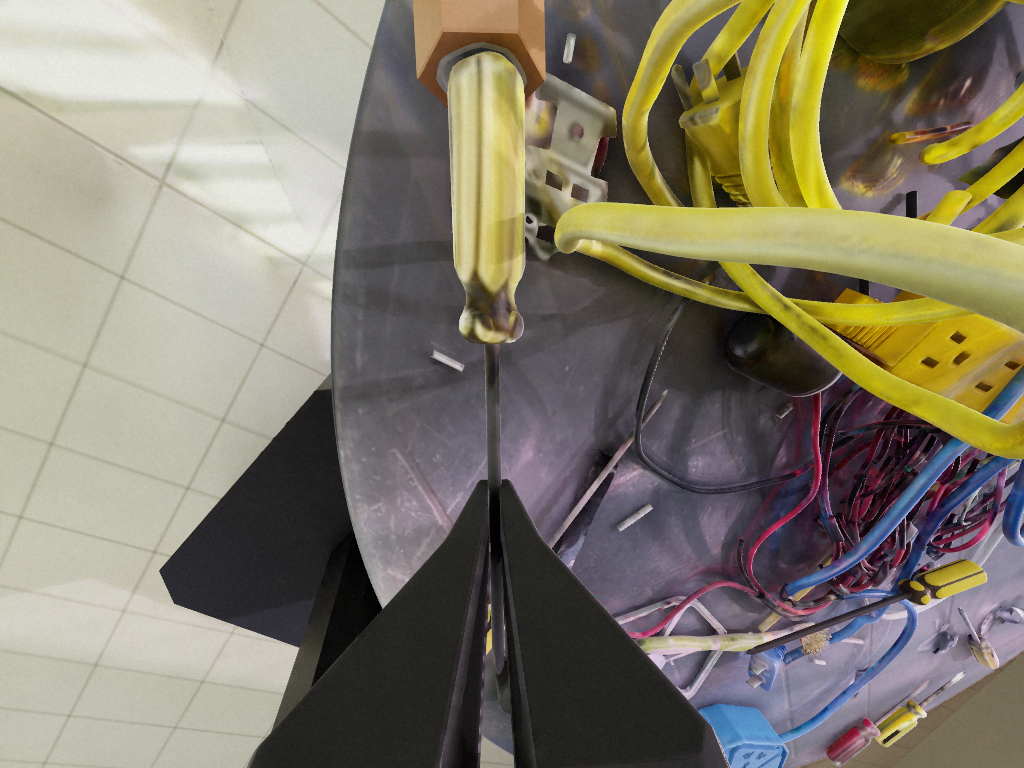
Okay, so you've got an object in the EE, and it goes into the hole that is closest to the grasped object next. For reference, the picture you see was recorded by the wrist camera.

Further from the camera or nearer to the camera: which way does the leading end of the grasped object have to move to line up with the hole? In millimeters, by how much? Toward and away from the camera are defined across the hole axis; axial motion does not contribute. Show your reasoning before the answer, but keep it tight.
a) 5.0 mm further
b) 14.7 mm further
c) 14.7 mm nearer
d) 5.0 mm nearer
Leading end at [485, 66], hole at [482, 80]
Gap along the axis ≈ 0.2 mm
Pushed straight in, it lands at [485, 64]
Its miss has a component of 15.7 px nearer to the camera
Scale that way ≈ 3.16 px/mm
Offset = 15.7 / 3.16 = 5.0 mm
So: a
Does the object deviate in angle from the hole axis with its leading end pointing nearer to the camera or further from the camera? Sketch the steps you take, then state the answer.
Leading end at [485, 66]
50 mm back along its center line: [490, 284]
If it were straight, that would be at [492, 282]
The difference has a component of 2.7 px further from the camera
At about 0.71 px/mm, that's 2.7 / 0.71 = 3.8 mm
Its rear end leans asin(3.8 / 50) = 4° that way, so its leading end points nearer to the camera
So: nearer
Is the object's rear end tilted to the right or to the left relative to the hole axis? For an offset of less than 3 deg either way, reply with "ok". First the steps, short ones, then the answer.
Leading end at [485, 66]
50 mm back along its center line: [490, 284]
If it were straight, that would be at [492, 282]
The difference has a component of 2.5 px to the left
At about 3.91 px/mm, that's 2.5 / 3.91 = 0.6 mm
Its rear end leans asin(0.6 / 50) = 1° that way, so its leading end points to the right
So: ok
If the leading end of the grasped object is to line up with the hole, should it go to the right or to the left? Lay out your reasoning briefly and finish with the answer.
Leading end at [485, 66], hole at [482, 80]
Gap along the axis ≈ 0.2 mm
Pushed straight in, it lands at [485, 64]
Its miss has a component of 4.0 px to the right
Scale that way ≈ 4.12 px/mm
Offset = 4.0 / 4.12 = 1.0 mm
So: left
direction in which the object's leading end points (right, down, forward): [-0.01, -0.98, -0.18]
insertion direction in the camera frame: [-0.03, -0.99, -0.10]
